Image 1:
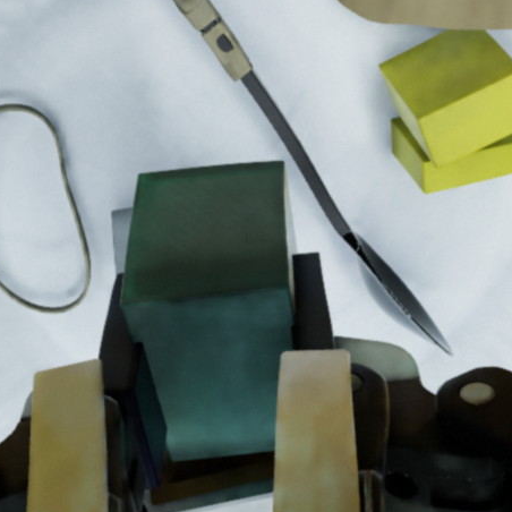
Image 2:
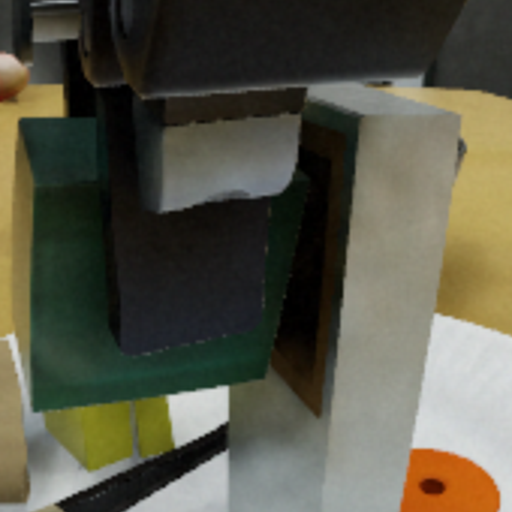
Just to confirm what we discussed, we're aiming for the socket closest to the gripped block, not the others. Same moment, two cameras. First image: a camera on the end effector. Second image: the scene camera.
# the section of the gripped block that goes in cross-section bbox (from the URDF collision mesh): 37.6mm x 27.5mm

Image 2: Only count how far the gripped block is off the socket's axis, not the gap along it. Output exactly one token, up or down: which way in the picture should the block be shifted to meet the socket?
down
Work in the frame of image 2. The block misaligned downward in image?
No
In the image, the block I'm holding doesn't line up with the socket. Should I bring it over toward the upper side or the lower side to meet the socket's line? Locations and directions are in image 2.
lower
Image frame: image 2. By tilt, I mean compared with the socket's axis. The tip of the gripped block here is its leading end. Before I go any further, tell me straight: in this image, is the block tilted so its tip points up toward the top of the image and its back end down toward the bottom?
No
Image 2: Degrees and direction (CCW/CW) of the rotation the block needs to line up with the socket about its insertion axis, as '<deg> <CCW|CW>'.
10 CCW
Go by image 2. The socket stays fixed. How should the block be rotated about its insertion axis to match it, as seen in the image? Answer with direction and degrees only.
counterclockwise 10 degrees
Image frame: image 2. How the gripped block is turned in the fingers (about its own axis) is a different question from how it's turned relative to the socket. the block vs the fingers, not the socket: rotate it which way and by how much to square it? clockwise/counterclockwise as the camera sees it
counterclockwise, 2°
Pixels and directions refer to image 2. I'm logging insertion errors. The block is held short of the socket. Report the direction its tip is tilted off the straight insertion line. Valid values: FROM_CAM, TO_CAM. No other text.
FROM_CAM
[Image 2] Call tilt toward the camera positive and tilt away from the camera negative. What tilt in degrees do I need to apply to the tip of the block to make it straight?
+3°
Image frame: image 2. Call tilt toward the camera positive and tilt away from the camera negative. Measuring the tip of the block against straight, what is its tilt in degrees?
-3°
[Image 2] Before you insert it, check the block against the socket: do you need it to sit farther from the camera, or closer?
Closer
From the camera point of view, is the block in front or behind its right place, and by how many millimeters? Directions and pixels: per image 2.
Behind, 3.1 mm
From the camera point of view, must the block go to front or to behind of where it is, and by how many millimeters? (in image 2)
To front, 3.1 mm
